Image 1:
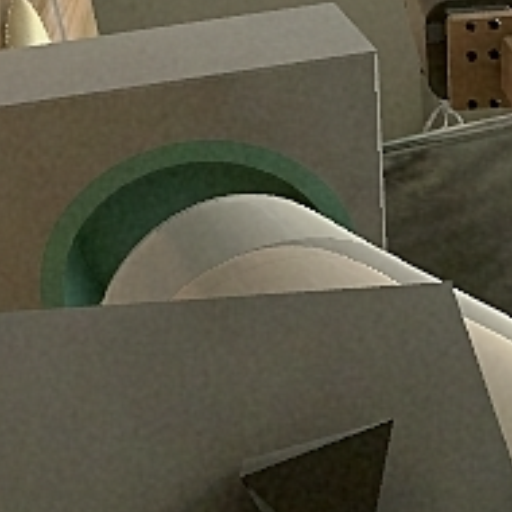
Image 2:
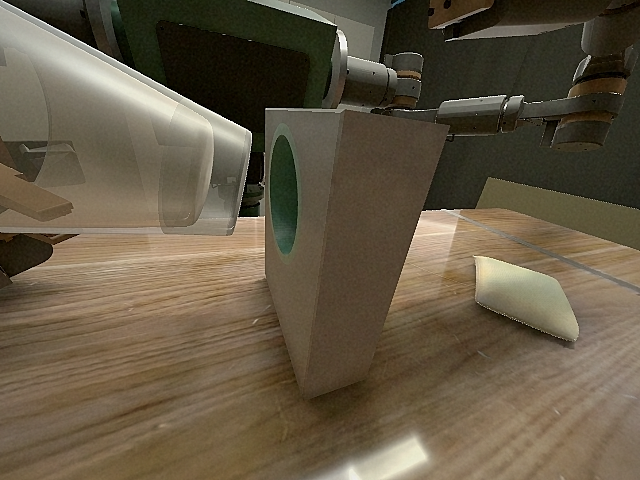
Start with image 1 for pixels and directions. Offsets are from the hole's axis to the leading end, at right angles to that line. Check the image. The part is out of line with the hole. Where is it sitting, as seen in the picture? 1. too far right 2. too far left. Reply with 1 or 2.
1
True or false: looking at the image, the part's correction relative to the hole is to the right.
False
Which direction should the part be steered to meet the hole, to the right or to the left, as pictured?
It should be steered to the left.
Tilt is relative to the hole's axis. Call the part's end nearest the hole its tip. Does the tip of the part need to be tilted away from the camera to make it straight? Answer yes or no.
no
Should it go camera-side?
No.
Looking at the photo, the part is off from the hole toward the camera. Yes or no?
Yes
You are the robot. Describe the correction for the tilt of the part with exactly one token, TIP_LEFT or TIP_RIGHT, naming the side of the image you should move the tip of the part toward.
TIP_RIGHT
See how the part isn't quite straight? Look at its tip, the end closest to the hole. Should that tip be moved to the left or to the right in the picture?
Right
